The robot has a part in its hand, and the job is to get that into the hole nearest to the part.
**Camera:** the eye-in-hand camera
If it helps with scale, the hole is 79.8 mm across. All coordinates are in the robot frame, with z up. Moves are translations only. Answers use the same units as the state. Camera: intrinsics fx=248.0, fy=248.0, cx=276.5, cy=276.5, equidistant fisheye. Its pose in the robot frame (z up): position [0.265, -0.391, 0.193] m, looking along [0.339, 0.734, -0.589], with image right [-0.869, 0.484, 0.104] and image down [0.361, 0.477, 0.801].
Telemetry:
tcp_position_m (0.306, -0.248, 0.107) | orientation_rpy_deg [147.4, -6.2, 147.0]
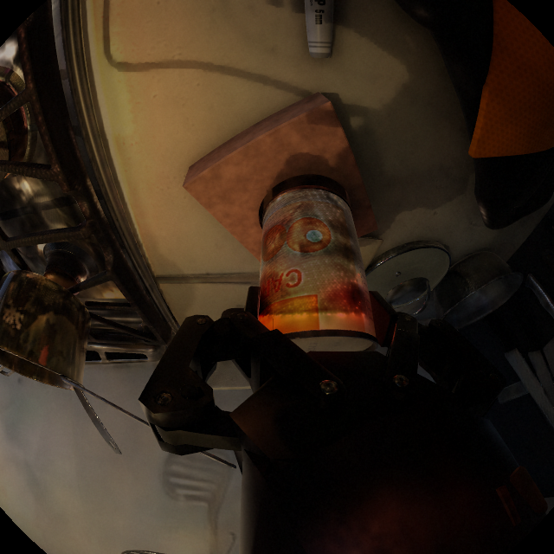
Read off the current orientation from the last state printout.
[147.4, -6.2, 147.0]
